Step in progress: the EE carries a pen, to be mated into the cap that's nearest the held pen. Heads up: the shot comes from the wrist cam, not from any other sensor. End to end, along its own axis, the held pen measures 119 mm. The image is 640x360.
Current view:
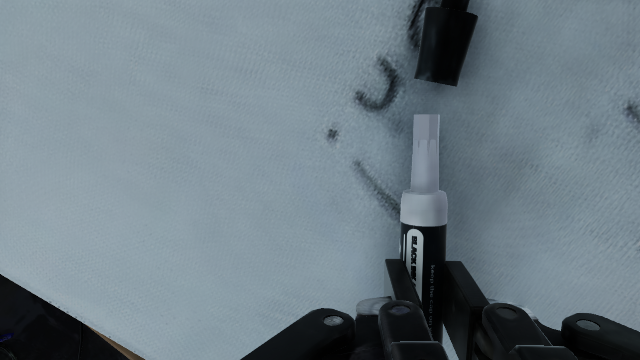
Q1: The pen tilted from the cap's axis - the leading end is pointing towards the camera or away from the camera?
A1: Away
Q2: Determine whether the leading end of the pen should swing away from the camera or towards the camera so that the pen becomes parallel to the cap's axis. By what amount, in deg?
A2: Towards, 5°
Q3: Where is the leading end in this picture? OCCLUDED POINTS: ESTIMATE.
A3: x=426, y=114
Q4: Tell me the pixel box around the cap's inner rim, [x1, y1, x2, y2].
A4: [420, 79, 449, 85]
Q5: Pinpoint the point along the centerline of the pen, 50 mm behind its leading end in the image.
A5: x=422, y=252
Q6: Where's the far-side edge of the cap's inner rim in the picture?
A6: x=435, y=82
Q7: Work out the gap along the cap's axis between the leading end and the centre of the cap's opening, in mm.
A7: 11.3 mm
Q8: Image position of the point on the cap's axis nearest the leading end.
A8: x=427, y=114
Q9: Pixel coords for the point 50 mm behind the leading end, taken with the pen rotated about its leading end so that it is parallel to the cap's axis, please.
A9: x=395, y=244
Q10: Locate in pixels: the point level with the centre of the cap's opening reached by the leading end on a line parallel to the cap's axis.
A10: x=434, y=82
